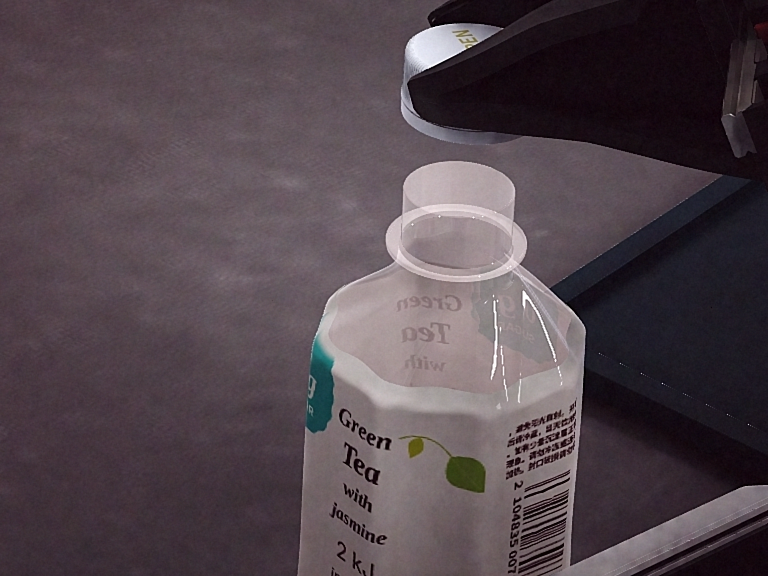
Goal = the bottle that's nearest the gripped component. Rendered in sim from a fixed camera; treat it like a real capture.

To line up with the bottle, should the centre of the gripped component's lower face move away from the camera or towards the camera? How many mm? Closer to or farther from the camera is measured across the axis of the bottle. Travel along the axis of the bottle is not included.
towards, 6.9 mm
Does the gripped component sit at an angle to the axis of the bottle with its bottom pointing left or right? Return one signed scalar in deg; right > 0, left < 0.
-1
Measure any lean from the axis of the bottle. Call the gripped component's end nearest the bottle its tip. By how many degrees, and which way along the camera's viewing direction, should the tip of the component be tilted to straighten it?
3° away from the camera
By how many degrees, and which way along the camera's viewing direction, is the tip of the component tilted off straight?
3° toward the camera
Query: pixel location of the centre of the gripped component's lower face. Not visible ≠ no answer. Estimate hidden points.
(469, 113)
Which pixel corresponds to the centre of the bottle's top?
(459, 188)
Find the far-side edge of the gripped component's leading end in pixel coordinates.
(471, 83)
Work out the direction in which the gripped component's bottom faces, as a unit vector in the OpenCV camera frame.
[-0.06, 0.87, 0.50]
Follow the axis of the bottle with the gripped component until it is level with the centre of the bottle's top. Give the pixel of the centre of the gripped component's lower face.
(466, 172)
